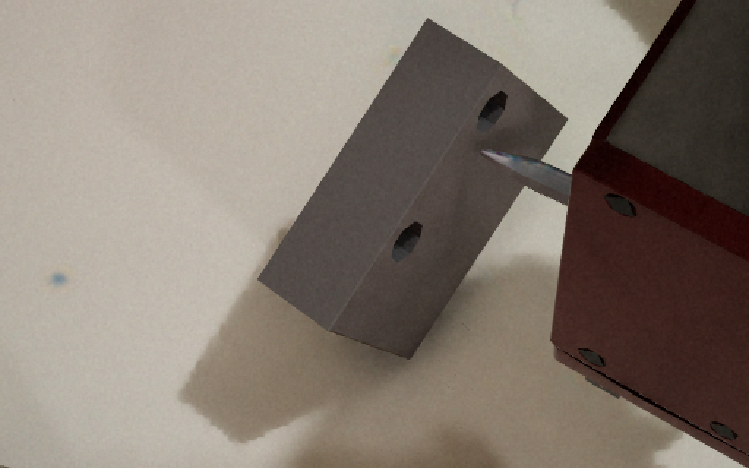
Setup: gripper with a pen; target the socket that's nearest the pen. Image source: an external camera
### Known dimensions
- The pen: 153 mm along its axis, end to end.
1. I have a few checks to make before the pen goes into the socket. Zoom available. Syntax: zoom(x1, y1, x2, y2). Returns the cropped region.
zoom(440, 50, 600, 210)
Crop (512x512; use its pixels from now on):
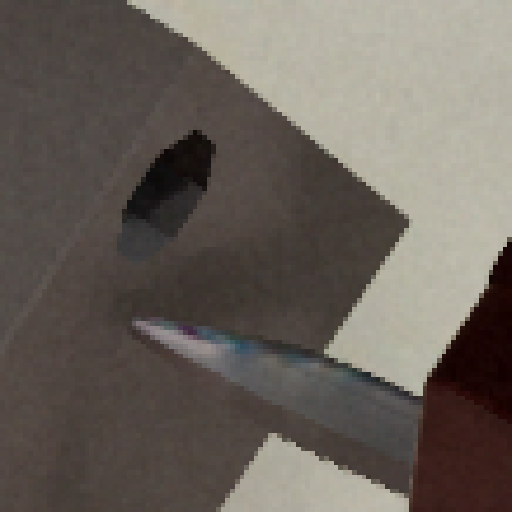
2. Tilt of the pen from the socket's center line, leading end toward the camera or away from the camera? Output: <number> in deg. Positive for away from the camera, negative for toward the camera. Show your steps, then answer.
Leading end at (131, 323)
10 mm back along its center line: (245, 373)
If it were straight, that would be at (235, 390)
The difference has a component of 0.7 px away from the camera
At about 5.19 px/mm, that's 0.7 / 5.19 = 0.1 mm
Its tail end leans asin(0.1 / 10) = 1° that way, so its leading end points toward the camera
So: -1
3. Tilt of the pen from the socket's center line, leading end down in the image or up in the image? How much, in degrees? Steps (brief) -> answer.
Leading end at (131, 323)
10 mm back along its center line: (245, 373)
If it were straight, that would be at (235, 390)
The difference has a component of 19.6 px up in the image
At about 13.41 px/mm, that's 19.6 / 13.41 = 1.5 mm
Its tail end leans asin(1.5 / 10) = 9° that way, so its leading end points down in the image
So: Down, 9°
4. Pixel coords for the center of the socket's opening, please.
(166, 197)
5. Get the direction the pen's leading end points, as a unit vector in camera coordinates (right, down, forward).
[-0.82, -0.39, 0.42]
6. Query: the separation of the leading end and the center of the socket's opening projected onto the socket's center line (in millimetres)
2.9 mm
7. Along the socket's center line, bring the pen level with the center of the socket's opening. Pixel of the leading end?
(102, 304)
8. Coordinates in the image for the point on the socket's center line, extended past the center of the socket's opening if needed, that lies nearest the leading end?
(195, 216)
